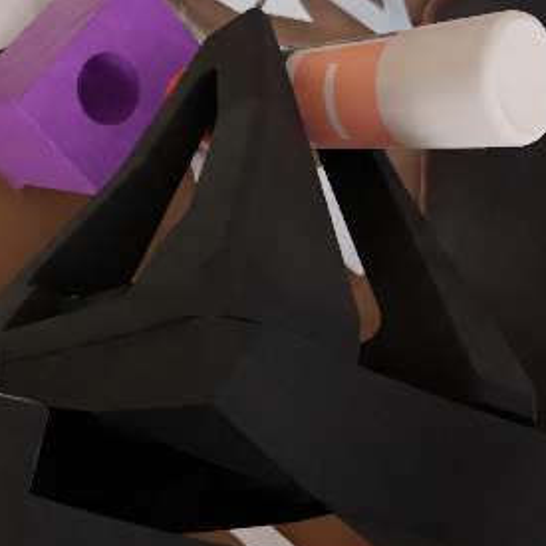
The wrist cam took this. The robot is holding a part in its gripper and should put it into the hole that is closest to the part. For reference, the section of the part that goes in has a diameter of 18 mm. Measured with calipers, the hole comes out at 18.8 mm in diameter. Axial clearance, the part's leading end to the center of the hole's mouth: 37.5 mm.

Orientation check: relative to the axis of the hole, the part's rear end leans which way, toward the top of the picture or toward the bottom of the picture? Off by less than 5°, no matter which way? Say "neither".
neither
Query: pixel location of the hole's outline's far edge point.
x=140, y=87
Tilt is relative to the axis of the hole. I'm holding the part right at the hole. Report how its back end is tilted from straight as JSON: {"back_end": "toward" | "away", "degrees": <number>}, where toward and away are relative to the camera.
{"back_end": "toward", "degrees": 7}
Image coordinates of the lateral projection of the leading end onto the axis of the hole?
x=204, y=81
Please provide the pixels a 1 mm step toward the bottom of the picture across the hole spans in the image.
4.0
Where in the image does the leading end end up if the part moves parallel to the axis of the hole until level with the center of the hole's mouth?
x=101, y=107
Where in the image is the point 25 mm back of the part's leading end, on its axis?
x=268, y=99
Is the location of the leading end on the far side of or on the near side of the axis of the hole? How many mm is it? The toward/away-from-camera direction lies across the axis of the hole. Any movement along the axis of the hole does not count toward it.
2.5 mm to the near side
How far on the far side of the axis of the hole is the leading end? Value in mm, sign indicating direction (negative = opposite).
-2.5
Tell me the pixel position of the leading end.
x=196, y=104
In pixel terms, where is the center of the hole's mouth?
x=109, y=88
